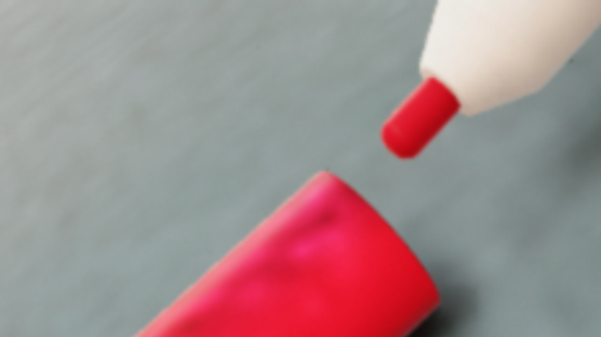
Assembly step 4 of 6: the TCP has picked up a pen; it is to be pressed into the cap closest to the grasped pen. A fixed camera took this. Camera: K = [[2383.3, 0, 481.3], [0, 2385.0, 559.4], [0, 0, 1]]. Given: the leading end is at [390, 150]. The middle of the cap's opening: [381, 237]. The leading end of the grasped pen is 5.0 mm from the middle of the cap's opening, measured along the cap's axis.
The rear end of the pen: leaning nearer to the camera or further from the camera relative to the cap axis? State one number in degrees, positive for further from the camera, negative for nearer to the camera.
1
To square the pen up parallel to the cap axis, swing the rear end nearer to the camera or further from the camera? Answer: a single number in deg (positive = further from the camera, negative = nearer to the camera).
-1
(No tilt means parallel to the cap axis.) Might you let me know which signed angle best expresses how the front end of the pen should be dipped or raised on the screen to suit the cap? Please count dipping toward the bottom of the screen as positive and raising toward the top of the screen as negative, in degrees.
-5°
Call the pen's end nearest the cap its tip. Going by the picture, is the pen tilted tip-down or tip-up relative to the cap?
tip-down
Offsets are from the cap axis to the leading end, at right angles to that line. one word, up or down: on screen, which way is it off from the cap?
up
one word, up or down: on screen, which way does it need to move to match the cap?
down
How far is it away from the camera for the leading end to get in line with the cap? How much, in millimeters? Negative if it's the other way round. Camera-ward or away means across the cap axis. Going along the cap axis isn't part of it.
4
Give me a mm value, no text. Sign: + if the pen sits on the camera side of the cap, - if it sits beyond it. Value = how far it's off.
4
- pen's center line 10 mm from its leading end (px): [467, 66]
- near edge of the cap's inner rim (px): [391, 229]
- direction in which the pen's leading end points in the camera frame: [-0.66, 0.74, -0.10]
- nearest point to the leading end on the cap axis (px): [422, 199]
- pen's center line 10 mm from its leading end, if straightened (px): [474, 73]
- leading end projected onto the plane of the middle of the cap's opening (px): [348, 189]
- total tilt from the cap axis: 5°
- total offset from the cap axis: 6 mm
